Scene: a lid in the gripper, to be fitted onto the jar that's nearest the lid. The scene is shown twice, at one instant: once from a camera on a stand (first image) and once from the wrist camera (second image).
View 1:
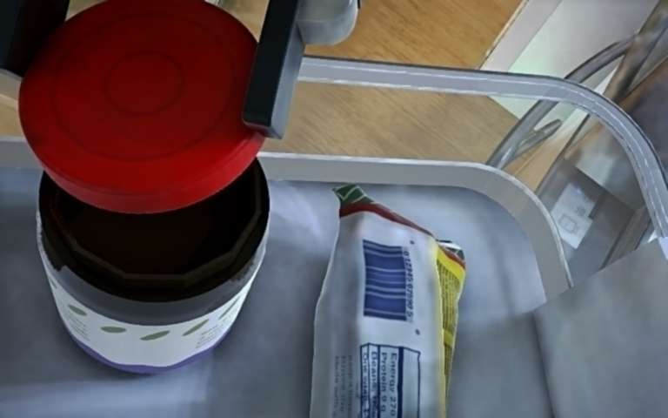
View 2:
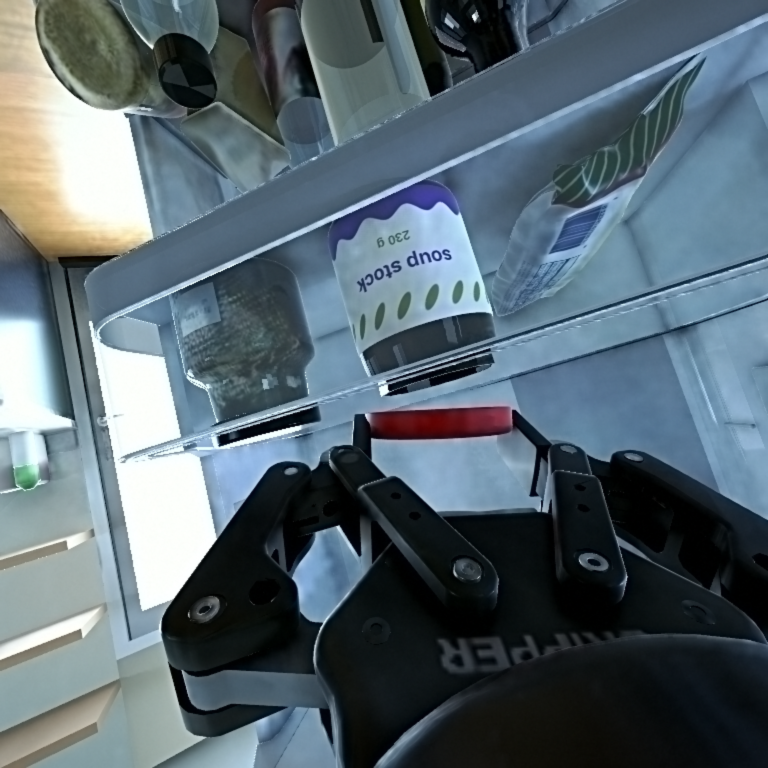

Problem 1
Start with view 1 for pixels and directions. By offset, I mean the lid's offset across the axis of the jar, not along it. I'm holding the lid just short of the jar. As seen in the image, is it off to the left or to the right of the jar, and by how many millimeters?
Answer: To the left, 2 mm
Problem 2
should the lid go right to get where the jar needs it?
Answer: yes
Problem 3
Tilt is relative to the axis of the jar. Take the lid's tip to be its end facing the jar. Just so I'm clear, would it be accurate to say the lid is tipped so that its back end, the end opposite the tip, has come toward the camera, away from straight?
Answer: No
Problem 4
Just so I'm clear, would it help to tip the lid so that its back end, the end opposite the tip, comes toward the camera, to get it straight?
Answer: Yes
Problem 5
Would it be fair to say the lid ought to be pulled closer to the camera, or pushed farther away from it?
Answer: pulled
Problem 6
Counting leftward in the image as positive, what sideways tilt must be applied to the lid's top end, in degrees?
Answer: -12°
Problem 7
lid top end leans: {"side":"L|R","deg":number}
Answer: {"side":"L","deg":12}
